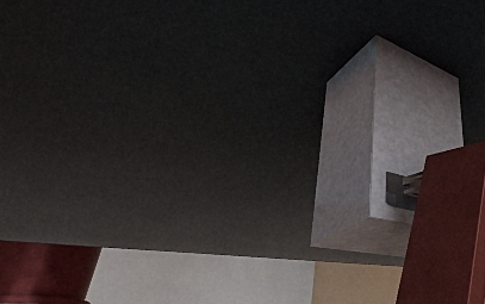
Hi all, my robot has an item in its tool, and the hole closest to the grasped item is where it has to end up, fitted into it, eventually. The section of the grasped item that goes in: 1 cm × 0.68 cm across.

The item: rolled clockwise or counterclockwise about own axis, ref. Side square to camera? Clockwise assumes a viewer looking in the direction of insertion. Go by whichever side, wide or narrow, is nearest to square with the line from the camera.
clockwise
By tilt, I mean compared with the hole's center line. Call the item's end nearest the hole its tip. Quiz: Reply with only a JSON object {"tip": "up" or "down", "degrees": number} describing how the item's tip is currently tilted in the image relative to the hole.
{"tip": "up", "degrees": 8.6}
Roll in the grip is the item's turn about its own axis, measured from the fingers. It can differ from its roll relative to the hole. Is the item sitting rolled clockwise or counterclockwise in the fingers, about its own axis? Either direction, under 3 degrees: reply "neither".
counterclockwise
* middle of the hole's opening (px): (404, 192)
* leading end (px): (412, 188)
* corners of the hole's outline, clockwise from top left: (385, 170), (421, 180), (422, 213), (385, 205)
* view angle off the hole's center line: 41.6 degrees
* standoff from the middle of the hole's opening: 5 mm
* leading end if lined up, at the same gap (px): (412, 188)
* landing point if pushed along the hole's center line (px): (404, 192)
